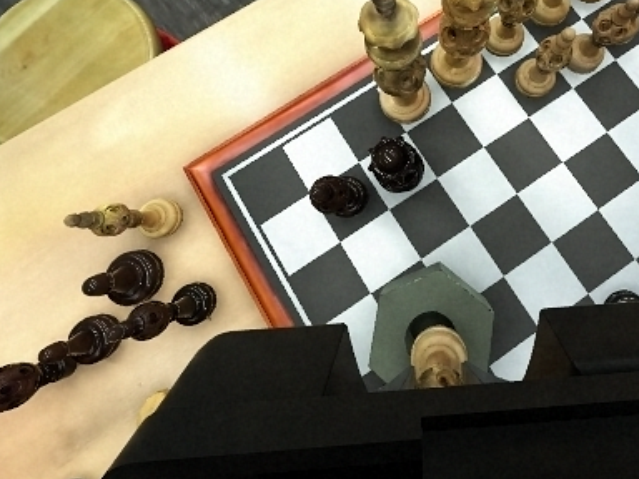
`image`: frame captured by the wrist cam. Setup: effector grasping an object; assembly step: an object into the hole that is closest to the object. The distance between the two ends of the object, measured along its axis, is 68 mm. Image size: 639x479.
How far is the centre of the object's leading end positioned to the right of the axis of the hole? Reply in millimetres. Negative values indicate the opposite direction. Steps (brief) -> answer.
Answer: Leading end at (439, 354), hole at (431, 339)
Gap along the axis ≈ 15.9 mm
Pushed straight in, it lands at (438, 342)
Its miss has a component of 7.1 px to the right
Scale that way ≈ 1.8 px/mm
Offset = 7.1 / 1.8 = 3.9 mm
Answer: 3.9
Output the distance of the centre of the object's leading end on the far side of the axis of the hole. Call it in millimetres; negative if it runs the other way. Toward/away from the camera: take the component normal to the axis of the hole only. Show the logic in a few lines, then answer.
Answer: Leading end at (439, 354), hole at (431, 339)
Gap along the axis ≈ 15.9 mm
Pushed straight in, it lands at (438, 342)
Its miss has a component of 3.0 px further from the camera
Scale that way ≈ 1.95 px/mm
Offset = 3.0 / 1.95 = 1.5 mm
Answer: 1.5
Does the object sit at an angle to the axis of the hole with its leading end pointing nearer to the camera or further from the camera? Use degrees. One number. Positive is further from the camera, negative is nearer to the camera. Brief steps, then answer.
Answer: Leading end at (439, 354)
30 mm back along its center line: (439, 383)
If it were straight, that would be at (440, 383)
The difference has a component of 0.5 px nearer to the camera
At about 2.61 px/mm, that's 0.5 / 2.61 = 0.2 mm
Its rear end leans asin(0.2 / 30) = 0° that way
Answer: 0
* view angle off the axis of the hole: 19°
